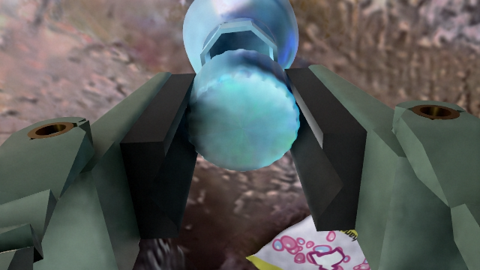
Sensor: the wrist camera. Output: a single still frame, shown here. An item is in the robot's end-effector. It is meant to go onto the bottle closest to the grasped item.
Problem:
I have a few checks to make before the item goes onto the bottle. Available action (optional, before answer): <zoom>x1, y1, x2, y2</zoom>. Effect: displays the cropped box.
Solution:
<zoom>180, 0, 400, 220</zoom>
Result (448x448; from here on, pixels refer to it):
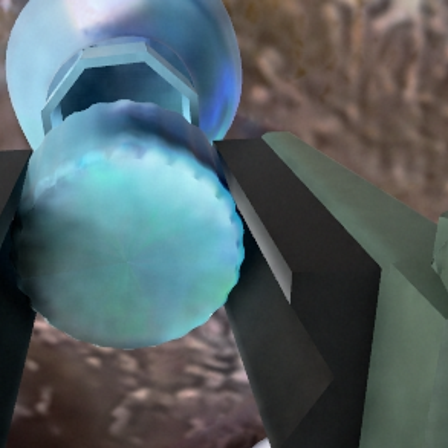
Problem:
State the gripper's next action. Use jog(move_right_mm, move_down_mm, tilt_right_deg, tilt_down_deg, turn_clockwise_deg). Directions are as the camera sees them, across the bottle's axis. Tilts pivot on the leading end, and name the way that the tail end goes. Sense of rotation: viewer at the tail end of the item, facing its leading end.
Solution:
jog(-0.4, -8.3, -1, -7, 0)
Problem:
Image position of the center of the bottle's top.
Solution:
(122, 136)
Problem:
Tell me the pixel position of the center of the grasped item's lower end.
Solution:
(125, 198)
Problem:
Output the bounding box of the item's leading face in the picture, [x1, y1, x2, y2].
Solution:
[23, 97, 227, 284]
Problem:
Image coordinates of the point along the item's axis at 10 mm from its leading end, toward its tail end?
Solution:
(126, 227)
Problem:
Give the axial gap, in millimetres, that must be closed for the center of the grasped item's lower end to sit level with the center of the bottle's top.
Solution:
Unclear when looking along the axis: probably 4 to 16 mm. A look from the side would help.
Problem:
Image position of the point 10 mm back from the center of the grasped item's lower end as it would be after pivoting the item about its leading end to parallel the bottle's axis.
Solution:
(125, 220)
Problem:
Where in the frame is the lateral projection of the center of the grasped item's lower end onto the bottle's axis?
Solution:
(122, 145)
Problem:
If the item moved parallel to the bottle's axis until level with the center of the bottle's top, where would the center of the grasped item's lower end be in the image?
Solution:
(125, 186)
